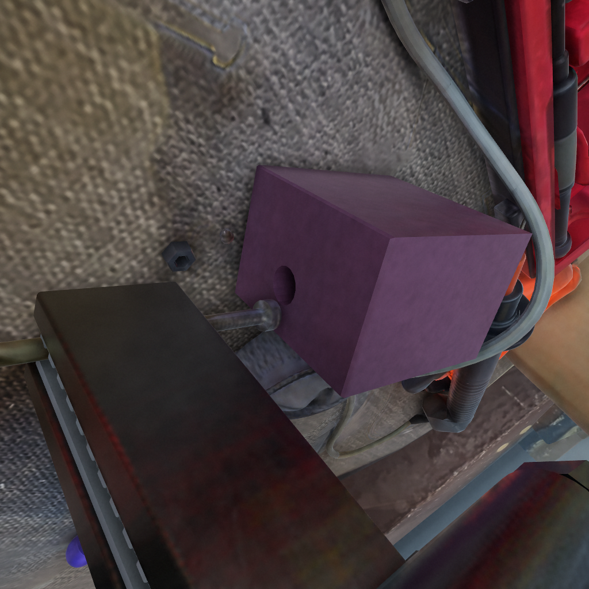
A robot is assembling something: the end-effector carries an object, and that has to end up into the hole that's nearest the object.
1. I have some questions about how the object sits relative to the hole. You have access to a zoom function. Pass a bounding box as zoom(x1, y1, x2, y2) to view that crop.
zoom(200, 260, 340, 400)
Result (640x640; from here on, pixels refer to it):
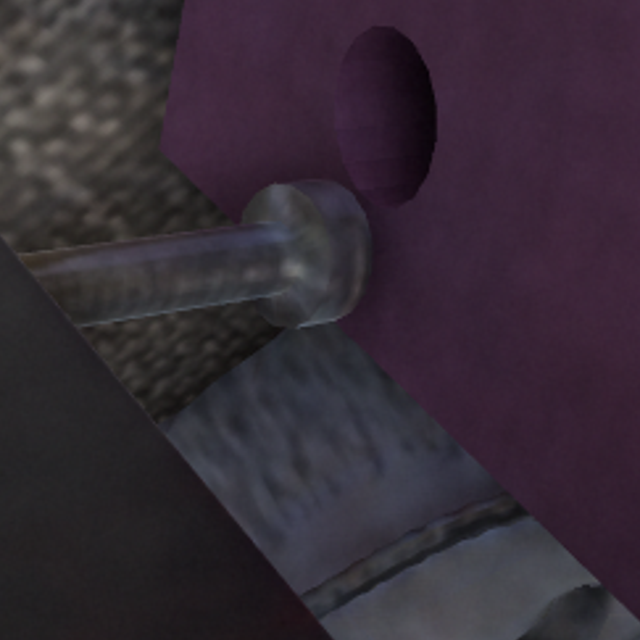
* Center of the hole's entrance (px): (384, 117)
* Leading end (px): (338, 248)
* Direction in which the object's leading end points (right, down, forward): [0.71, -0.08, 0.70]

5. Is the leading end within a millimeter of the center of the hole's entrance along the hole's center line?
Yes
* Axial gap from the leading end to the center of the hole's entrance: 1 mm
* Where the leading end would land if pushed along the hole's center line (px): (348, 246)
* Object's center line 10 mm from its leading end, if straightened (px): (161, 272)

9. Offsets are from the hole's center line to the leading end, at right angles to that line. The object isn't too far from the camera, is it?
Yes, it is.

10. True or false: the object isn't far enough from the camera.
False

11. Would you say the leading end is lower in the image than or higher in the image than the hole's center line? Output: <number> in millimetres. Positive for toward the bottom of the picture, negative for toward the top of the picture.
6

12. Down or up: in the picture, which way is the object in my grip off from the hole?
down

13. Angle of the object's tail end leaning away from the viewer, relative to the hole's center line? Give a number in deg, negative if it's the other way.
-8.3

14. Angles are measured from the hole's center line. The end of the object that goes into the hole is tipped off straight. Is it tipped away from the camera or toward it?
away
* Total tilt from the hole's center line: 8.3°
